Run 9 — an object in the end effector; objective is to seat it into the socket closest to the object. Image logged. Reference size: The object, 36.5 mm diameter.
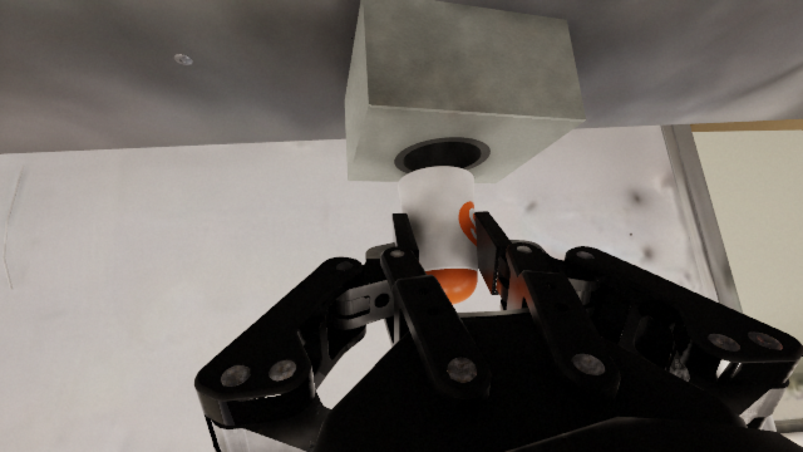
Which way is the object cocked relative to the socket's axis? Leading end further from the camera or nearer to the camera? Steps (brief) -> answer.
If it were straight, the object would be seen about 71° from end-on
It's seen about 66° from end-on
Its rear end leans 71 - 66 = 5° nearer to the camera, so its leading end points further from the camera
Final answer: further
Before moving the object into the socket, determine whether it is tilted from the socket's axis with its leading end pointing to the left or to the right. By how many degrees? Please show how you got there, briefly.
Leading end at [435, 183]
50 mm back along its center line: [444, 287]
If it were straight, that would be at [445, 288]
The difference has a component of 0.3 px to the left
At about 2.26 px/mm, that's 0.3 / 2.26 = 0.1 mm
Its rear end leans asin(0.1 / 50) = 0° that way
Final answer: 0 degrees
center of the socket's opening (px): [441, 159]
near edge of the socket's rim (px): [440, 142]
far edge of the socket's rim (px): [442, 172]
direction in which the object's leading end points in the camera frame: [-0.05, -0.95, 0.31]
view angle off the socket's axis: 68 degrees
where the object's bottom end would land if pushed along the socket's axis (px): [433, 161]
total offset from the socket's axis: 4.4 mm
